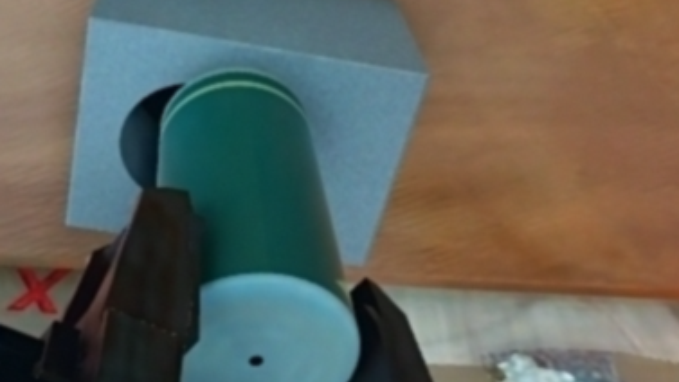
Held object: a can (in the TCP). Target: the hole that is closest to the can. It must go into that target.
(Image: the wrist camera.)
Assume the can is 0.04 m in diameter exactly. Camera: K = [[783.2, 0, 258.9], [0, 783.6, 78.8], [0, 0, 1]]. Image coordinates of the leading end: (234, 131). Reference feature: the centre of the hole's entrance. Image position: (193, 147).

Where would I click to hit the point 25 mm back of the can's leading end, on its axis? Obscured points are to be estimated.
(239, 187)
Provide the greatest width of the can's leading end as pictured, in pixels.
148
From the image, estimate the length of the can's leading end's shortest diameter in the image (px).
123
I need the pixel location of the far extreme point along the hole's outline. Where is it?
(192, 206)
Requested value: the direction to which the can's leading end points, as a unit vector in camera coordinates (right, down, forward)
[-0.07, -0.49, 0.87]
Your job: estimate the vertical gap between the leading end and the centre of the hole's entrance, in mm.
2
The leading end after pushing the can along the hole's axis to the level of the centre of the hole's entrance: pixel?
(234, 126)
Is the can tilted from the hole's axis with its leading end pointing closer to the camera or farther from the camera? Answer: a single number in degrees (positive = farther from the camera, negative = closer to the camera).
-1
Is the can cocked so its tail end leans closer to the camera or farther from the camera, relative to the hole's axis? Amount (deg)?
1 degree farther
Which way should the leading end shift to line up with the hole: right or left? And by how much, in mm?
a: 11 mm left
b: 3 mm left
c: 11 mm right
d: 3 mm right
a
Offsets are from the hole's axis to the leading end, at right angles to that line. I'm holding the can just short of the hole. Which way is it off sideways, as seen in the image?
Right.
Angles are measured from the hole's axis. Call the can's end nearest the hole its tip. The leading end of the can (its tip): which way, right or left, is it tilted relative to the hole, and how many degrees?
Left, 2°
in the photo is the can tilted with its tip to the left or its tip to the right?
left
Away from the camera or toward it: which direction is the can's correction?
Away from the camera.
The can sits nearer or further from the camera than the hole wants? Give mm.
Nearer, 7 mm.
